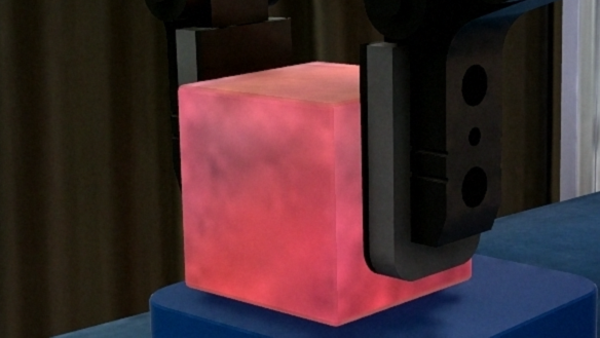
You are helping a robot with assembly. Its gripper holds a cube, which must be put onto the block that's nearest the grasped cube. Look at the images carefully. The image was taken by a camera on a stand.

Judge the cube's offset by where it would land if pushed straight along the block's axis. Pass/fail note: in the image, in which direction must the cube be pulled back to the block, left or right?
Right
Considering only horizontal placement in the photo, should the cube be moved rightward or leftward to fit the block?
It should be moved rightward.
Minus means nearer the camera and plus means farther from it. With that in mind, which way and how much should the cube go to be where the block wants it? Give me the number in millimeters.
+4 mm
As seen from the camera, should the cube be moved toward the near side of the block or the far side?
far
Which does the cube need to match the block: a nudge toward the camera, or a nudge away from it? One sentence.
It needs a nudge away from the camera.
